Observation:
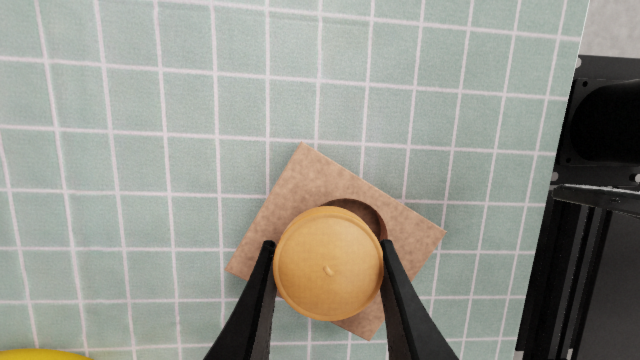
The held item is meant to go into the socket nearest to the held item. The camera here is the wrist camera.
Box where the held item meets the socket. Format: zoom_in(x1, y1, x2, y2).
zoom_in(240, 140, 440, 340)
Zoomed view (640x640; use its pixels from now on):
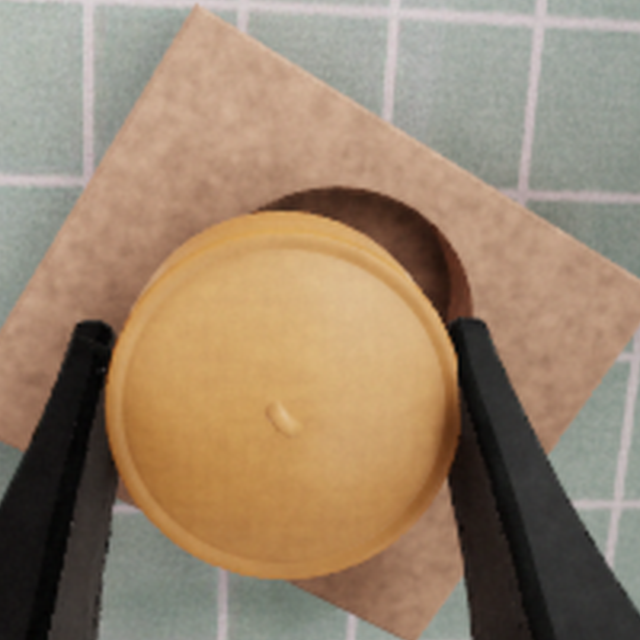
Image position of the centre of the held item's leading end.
(280, 366)
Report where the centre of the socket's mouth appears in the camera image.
(332, 327)
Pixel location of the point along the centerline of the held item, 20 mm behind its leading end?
(284, 415)
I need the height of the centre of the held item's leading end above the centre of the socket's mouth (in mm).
14.6 mm
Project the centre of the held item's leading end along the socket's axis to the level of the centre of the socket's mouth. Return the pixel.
(273, 333)
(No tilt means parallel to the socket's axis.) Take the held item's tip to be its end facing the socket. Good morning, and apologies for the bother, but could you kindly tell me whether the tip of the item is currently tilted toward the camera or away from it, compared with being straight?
Away
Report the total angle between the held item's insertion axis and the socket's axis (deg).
7.0°
